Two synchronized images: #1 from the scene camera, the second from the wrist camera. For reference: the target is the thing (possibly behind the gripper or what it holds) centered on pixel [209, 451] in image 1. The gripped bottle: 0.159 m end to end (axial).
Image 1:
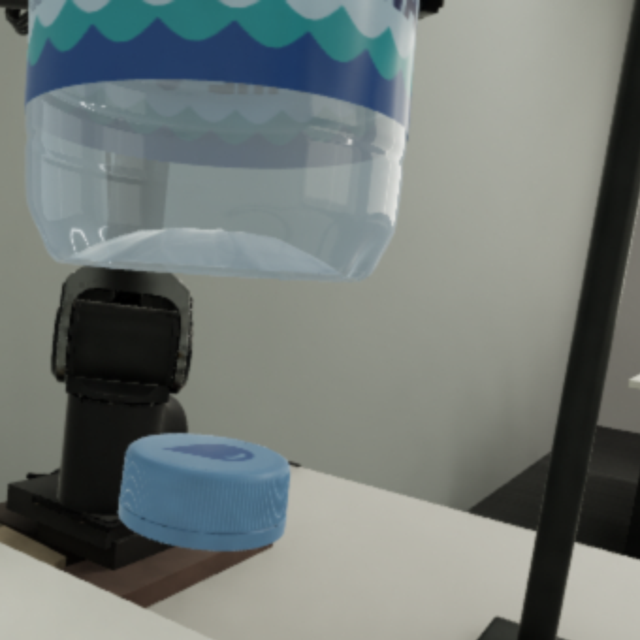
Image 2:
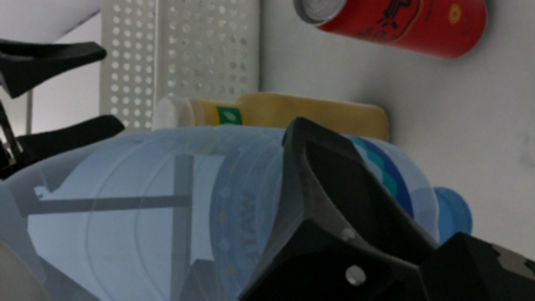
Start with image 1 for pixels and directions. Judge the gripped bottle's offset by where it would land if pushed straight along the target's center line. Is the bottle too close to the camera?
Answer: Yes.
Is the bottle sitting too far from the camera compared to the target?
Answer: No
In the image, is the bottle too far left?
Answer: Yes
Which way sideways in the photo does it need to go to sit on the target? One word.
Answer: right
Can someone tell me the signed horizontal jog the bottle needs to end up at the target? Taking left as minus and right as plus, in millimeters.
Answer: +3.9 mm
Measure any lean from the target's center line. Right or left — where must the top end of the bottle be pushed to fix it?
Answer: It must be pushed to the right.
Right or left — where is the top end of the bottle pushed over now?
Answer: It is pushed over to the left.
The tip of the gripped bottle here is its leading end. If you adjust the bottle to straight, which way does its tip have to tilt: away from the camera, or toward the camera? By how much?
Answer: Away from the camera, 2 degrees
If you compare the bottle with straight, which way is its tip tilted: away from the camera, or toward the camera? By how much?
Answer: Toward the camera, 2 degrees
